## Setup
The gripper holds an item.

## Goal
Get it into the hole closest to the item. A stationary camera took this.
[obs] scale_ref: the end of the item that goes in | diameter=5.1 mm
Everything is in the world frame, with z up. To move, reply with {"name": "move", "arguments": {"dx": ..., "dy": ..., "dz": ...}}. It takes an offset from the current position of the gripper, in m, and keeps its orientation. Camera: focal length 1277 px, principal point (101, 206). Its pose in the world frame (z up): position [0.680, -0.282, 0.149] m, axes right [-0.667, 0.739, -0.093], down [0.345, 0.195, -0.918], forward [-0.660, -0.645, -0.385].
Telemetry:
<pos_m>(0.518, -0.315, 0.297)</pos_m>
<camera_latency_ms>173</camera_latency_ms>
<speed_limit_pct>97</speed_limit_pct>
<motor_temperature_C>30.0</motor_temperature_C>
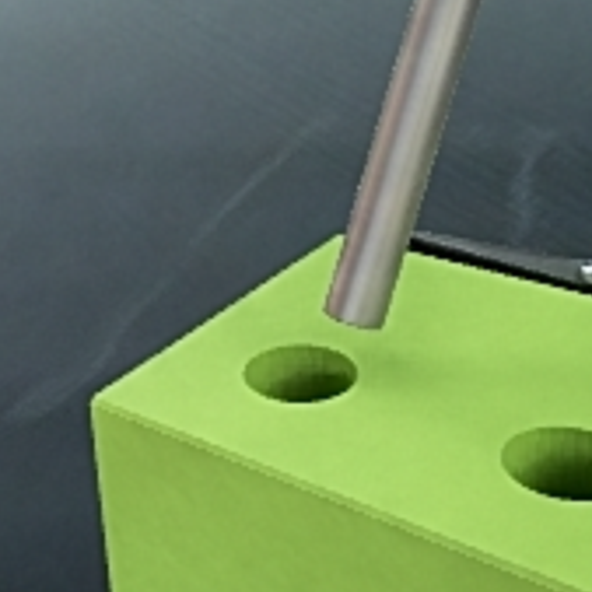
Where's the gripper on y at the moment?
-0.315 m
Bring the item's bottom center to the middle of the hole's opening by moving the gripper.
{"name": "move", "arguments": {"dx": 0.005, "dy": -0.002, "dz": -0.003}}
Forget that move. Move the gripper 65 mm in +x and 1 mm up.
{"name": "move", "arguments": {"dx": 0.065, "dy": 0.000, "dz": 0.001}}
